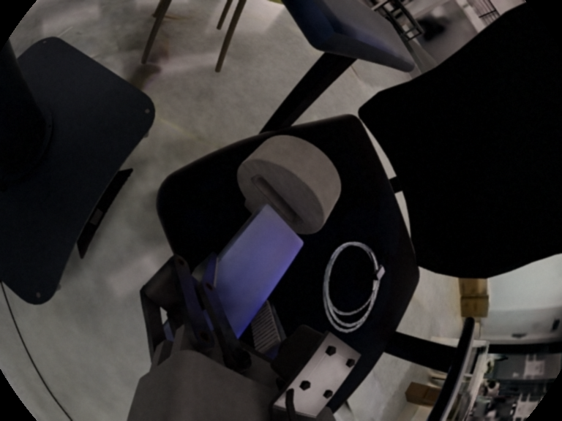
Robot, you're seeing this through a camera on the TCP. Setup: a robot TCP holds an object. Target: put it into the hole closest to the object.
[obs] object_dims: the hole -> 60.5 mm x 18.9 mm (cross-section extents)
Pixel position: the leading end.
(283, 223)
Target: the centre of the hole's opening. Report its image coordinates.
(277, 201)
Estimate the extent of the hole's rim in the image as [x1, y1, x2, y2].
[252, 175, 302, 222]
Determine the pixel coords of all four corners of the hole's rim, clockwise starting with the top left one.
(252, 181), (261, 175), (302, 220), (291, 222)
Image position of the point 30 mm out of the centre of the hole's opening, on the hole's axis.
(260, 223)
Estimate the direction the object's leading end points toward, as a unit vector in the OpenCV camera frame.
[0.54, -0.69, 0.48]
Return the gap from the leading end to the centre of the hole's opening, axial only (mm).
13.5 mm
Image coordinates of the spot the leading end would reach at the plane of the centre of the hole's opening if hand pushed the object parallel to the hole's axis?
(290, 213)
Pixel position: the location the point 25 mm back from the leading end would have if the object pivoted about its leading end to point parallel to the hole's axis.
(269, 243)
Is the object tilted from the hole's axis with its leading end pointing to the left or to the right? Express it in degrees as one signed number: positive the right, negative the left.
1.5
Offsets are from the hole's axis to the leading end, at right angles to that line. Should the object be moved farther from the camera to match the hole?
No
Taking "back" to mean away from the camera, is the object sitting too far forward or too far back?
too far back
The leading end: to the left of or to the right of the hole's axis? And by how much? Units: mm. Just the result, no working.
Right, 17.6 mm
